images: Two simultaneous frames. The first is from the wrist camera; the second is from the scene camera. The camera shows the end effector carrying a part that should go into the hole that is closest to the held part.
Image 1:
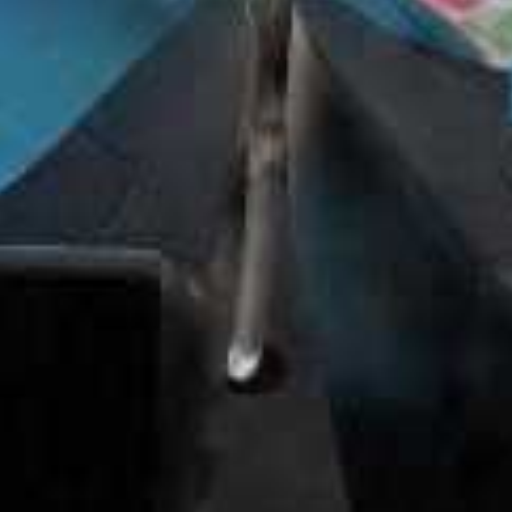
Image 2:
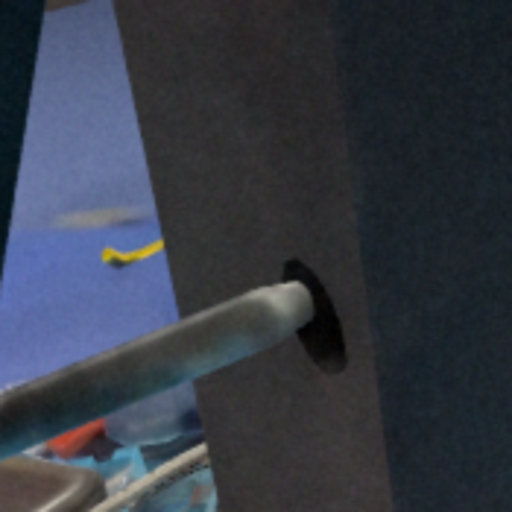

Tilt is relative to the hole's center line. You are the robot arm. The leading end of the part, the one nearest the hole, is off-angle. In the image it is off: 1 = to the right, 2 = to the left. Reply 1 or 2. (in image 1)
1
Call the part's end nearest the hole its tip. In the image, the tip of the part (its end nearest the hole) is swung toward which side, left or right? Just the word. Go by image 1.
right
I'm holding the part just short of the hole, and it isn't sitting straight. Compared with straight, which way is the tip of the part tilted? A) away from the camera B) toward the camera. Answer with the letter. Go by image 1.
A
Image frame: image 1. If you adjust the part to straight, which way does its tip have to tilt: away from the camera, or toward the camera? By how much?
Toward the camera, 6 degrees
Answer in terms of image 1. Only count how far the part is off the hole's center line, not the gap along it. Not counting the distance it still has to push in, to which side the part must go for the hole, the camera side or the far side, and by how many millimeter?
To the far side, 2 mm.
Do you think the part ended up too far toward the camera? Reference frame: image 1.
Yes
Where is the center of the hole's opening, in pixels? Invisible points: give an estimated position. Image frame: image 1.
[243, 363]
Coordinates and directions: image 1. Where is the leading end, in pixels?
[239, 368]
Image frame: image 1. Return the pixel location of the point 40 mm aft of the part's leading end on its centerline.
[268, 49]
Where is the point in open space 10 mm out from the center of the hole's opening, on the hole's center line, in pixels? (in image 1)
[268, 294]
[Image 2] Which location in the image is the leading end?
[301, 300]
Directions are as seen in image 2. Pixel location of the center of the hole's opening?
[313, 318]
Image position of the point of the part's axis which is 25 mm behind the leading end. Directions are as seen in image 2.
[42, 419]
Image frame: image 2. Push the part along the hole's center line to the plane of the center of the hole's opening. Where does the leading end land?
[311, 296]
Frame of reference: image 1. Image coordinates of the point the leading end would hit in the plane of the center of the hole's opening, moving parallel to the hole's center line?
[237, 374]
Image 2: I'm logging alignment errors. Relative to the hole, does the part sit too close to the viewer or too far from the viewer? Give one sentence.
It sits too close to the viewer.
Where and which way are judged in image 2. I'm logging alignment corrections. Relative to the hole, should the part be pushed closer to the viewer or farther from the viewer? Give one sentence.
It should be pushed farther from the viewer.
